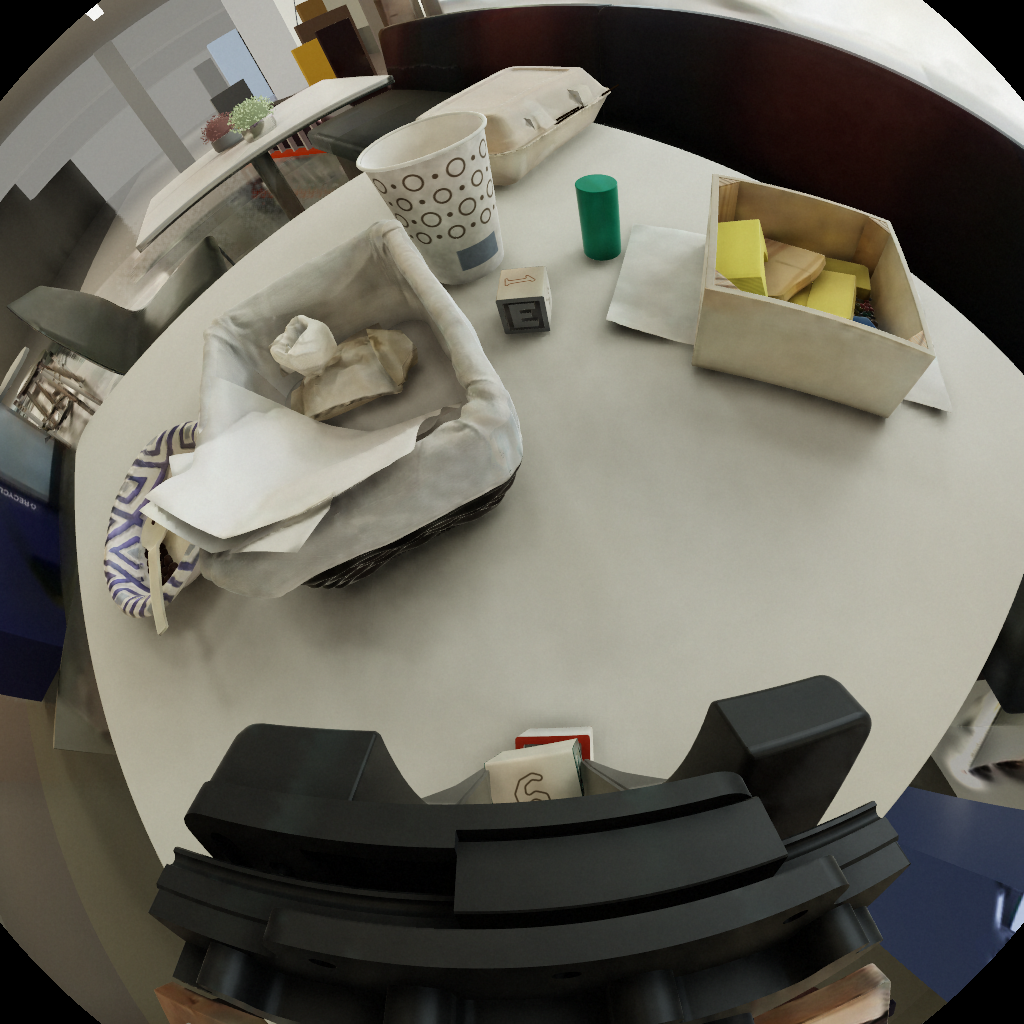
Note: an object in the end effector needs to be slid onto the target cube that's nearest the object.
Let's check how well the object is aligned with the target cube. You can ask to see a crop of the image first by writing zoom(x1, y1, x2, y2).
zoom(480, 680, 640, 840)
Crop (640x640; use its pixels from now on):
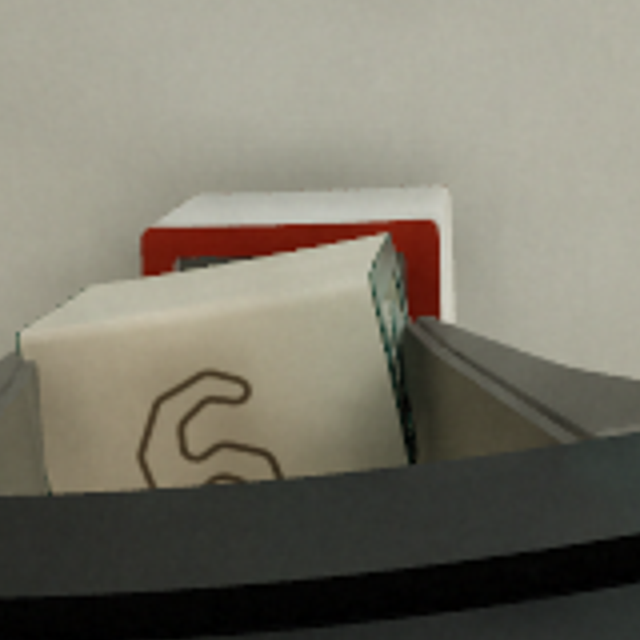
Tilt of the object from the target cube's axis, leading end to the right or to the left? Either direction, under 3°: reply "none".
none
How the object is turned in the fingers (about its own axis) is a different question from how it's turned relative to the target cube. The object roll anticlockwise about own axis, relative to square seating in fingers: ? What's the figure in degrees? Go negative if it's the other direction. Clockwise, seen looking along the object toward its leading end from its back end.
7.2
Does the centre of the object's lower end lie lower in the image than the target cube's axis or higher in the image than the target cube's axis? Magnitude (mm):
lower, 3 mm
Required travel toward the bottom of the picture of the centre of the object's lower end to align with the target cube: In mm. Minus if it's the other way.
-3
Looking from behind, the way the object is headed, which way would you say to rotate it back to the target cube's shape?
Clockwise.
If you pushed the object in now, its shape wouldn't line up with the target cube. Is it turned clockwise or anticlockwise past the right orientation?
It's turned anticlockwise past it.
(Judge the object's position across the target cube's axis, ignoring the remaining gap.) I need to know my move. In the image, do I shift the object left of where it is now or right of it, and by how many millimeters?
Right of it, 2 mm
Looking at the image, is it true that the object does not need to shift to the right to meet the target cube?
No
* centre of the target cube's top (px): (291, 366)
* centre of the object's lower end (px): (269, 399)
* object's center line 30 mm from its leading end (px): (225, 473)
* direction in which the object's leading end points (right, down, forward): [0.19, 0.36, 0.91]
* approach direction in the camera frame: [0.20, 0.36, 0.91]
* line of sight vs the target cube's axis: 13.4°
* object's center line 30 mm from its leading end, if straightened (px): (221, 474)
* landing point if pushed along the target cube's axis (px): (271, 396)
